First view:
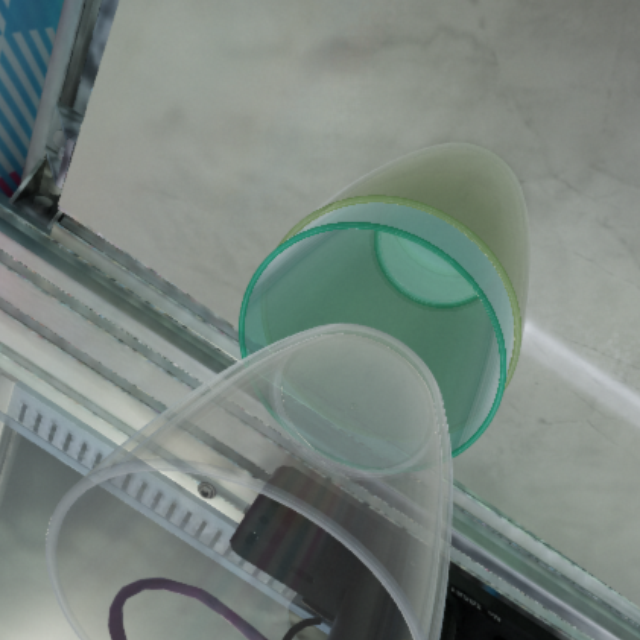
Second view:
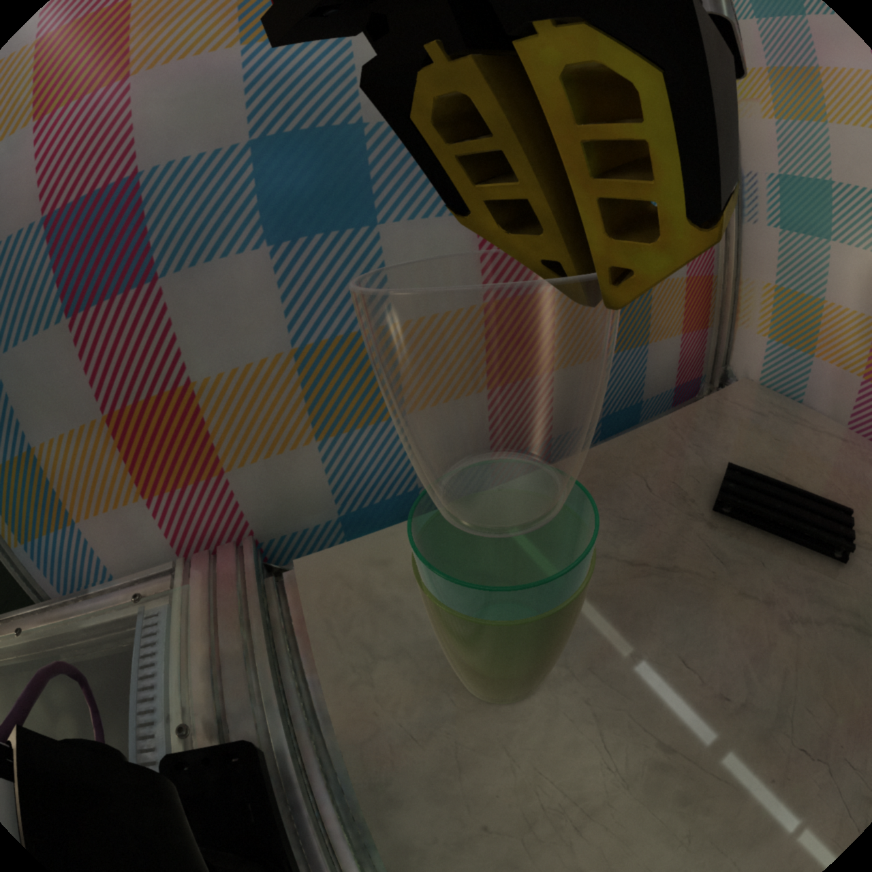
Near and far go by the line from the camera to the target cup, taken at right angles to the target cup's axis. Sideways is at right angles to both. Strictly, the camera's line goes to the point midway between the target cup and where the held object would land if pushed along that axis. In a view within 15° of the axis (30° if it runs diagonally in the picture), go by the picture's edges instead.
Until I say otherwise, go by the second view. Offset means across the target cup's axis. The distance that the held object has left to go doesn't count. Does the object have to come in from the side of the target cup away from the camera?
No
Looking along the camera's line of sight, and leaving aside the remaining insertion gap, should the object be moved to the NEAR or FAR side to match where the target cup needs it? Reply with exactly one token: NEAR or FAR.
FAR
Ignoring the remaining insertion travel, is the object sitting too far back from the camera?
No.
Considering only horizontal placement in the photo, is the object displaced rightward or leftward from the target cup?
It's displaced leftward.
